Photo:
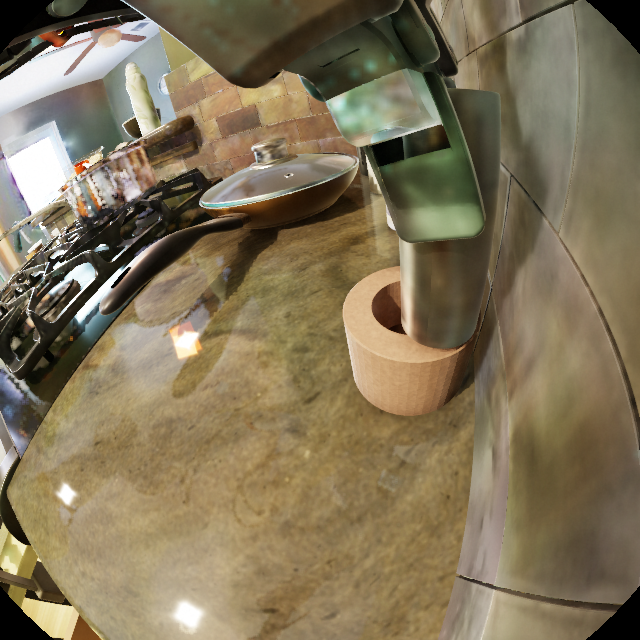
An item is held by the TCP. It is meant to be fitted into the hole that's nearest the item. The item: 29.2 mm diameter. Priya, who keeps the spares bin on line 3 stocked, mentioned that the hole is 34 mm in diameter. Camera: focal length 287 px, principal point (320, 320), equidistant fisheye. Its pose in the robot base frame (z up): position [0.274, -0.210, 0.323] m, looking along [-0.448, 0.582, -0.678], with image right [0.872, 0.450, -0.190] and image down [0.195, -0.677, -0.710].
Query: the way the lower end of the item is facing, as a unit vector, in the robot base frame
[0.01, -0.01, -1.00]
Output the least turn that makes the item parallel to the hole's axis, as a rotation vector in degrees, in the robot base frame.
[0, 1, 0]
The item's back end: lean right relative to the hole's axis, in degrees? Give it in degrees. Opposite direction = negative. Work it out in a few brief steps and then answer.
Lower end at (438, 320)
50 mm back along its center line: (446, 189)
If it were straight, that would be at (448, 189)
The difference has a component of 1.4 px left
At about 3.55 px/mm, that's 1.4 / 3.55 = 0.4 mm
Its back end leans asin(0.4 / 50) = 0° that way
Final answer: 0
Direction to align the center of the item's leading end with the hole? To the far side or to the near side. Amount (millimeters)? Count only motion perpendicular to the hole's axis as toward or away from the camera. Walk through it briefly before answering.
Lower end at (438, 320), hole at (412, 304)
Gap along the axis ≈ 2.0 mm
Pushed straight in, it lands at (438, 324)
Its miss has a component of 17.2 px to the near side
Scale that way ≈ 1.75 px/mm
Offset = 17.2 / 1.75 = 9.8 mm
Final answer: Far side, 9.8 mm
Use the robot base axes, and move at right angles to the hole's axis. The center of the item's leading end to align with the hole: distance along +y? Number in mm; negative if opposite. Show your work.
Move right ≈ -11.0 mm, along [0.99, 0.15, 0.00]
Move to the far side ≈ 9.8 mm, along [-0.15, 0.99, 0.00]
y: -11.0 × 0.15 + 9.8 × 0.99 = 8.1 mm
Final answer: +8.1
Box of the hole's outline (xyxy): [371, 279, 452, 335]
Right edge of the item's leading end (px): (476, 323)
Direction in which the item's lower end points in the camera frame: [0.19, 0.72, 0.67]
